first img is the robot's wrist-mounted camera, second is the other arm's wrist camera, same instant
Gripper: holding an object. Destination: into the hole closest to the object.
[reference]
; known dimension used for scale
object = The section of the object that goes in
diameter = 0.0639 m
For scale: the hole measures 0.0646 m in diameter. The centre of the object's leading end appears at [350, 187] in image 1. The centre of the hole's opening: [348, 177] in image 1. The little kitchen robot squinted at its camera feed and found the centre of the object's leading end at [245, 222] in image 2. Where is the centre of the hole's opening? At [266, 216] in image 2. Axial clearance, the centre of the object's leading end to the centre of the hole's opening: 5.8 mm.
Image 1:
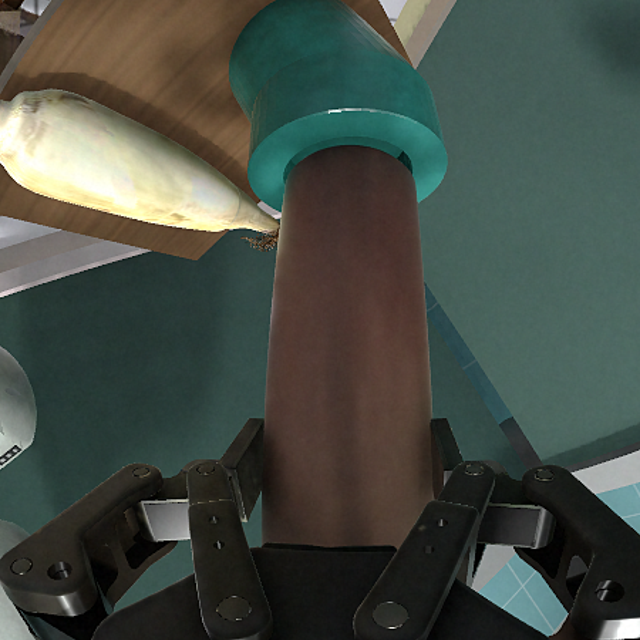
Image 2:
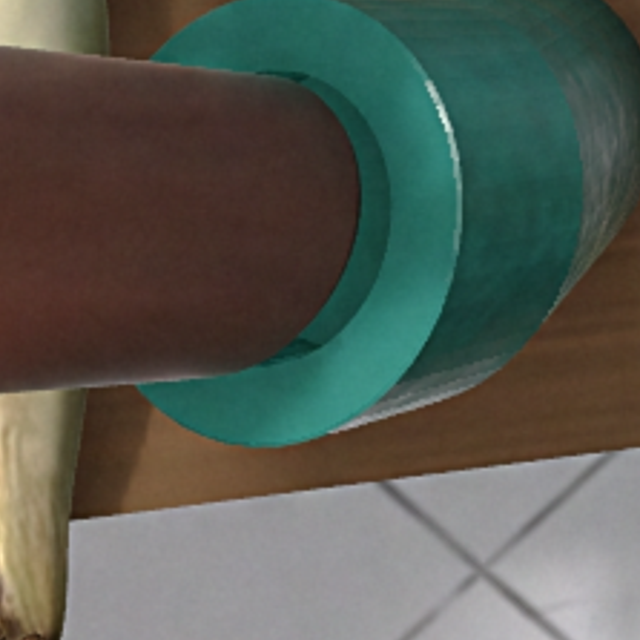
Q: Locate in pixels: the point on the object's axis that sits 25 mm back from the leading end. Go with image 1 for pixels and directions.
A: [349, 229]
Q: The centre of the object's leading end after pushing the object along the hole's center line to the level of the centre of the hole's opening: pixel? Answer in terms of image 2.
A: [268, 219]
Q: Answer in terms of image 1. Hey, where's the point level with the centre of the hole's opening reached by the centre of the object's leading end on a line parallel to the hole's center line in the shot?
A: [349, 177]
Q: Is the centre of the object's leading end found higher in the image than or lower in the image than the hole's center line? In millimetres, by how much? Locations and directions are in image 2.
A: Lower, 0.7 mm
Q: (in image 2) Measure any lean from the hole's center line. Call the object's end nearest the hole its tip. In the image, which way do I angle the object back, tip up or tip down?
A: Tip up
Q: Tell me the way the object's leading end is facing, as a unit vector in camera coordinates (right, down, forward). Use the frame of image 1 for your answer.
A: [-0.02, -0.90, 0.44]
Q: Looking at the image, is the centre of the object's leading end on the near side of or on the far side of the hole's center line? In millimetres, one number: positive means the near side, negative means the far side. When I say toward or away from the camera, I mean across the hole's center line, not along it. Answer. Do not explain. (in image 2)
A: 0.4
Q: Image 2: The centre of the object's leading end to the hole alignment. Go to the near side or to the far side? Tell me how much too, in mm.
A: Far side, 0.4 mm
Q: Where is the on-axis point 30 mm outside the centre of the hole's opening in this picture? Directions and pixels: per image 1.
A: [352, 230]
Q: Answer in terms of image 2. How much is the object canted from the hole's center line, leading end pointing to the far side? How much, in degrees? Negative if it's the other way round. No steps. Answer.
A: 0
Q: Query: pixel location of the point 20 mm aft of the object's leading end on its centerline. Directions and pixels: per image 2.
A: [161, 221]
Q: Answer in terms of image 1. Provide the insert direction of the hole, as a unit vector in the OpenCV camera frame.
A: [-0.09, -0.94, 0.33]
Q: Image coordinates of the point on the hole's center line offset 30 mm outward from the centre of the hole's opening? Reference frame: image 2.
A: [141, 234]
